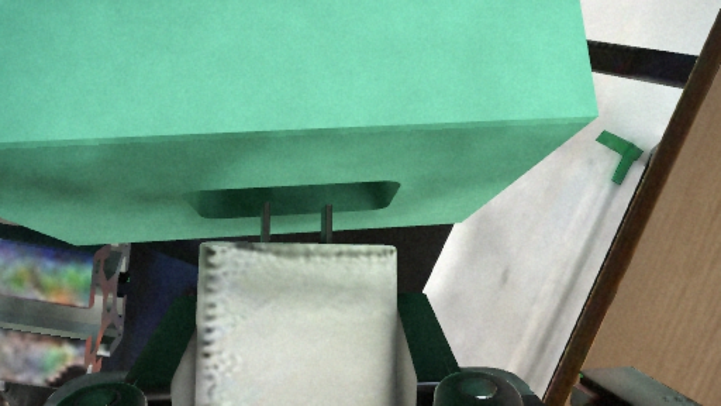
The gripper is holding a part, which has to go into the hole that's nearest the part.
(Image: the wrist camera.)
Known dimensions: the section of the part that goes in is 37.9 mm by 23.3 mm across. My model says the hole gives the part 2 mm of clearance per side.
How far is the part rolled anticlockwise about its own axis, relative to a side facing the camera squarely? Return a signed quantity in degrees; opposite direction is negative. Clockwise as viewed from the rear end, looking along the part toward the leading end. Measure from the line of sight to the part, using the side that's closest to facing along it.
-7.6

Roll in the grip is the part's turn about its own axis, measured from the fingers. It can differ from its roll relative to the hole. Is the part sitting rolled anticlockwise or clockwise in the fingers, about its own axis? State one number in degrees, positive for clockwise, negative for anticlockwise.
9.8

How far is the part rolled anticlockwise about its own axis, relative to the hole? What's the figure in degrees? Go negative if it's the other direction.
-9.6

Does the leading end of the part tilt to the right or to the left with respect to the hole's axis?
Right

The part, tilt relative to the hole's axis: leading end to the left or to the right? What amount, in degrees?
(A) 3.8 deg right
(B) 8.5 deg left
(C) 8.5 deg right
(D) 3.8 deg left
A

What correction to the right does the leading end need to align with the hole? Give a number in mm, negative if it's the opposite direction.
0

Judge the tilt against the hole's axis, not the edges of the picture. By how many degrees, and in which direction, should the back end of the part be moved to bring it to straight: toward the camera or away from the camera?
2.7°, toward the camera
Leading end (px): x=296, y=205
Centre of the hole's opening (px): x=294, y=201
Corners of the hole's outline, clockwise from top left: x=176, y=191, x=403, y=179, x=387, y=209, x=204, y=219
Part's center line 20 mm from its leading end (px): x=295, y=303
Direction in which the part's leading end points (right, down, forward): [0.00, -0.99, 0.17]

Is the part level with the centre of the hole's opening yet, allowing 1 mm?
Yes
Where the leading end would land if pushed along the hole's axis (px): x=296, y=201
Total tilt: 4.6 deg
